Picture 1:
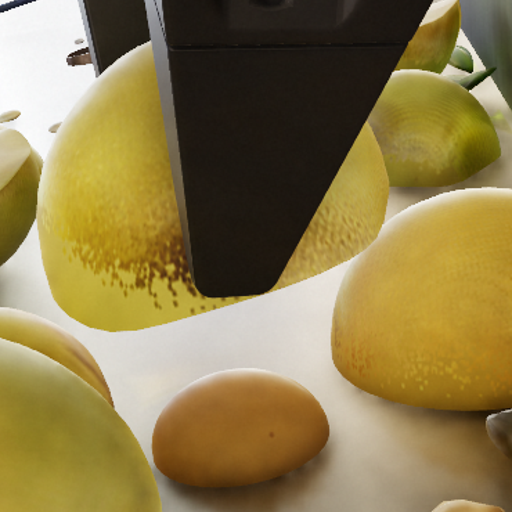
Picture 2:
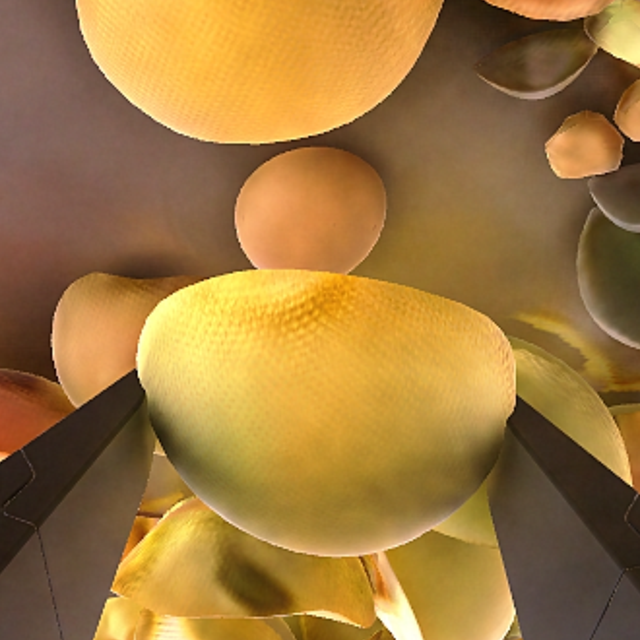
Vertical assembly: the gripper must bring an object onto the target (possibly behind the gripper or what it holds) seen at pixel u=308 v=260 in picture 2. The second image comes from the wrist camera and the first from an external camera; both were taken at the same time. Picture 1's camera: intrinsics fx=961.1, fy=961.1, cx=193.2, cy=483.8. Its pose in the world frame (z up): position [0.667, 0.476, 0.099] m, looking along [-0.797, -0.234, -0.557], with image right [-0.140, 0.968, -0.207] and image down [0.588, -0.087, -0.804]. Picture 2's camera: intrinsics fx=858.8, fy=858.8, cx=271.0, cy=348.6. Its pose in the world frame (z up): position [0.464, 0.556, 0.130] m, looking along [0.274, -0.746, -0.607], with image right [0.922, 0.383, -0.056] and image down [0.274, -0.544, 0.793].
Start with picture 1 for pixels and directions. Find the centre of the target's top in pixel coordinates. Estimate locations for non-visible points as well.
(226, 382)

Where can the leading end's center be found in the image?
(214, 238)

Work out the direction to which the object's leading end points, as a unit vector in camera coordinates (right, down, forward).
[0.27, 0.79, 0.55]

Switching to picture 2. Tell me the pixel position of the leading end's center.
(322, 369)

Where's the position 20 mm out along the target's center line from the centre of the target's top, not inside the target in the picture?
(304, 340)

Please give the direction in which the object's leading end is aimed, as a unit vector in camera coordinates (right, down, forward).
[0.07, -0.83, 0.55]

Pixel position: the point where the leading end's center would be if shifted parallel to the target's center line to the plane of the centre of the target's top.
(324, 251)

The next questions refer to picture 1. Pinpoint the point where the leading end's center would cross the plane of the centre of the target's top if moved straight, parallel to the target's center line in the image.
(244, 385)

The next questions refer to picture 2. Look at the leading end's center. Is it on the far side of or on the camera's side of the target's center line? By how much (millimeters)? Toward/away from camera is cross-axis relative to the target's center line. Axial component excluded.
Camera's side, 2.6 mm

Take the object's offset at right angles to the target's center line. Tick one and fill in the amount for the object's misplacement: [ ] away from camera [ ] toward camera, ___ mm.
Toward camera, 2.6 mm

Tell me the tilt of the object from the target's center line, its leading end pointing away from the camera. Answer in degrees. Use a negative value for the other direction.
-4

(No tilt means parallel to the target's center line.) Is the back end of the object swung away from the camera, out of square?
Yes

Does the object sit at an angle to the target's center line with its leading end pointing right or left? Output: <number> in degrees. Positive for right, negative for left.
+1

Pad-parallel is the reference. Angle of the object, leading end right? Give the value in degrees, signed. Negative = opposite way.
0

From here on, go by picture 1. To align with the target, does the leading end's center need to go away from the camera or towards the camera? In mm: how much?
Away, 2.7 mm

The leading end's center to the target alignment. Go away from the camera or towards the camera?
Away
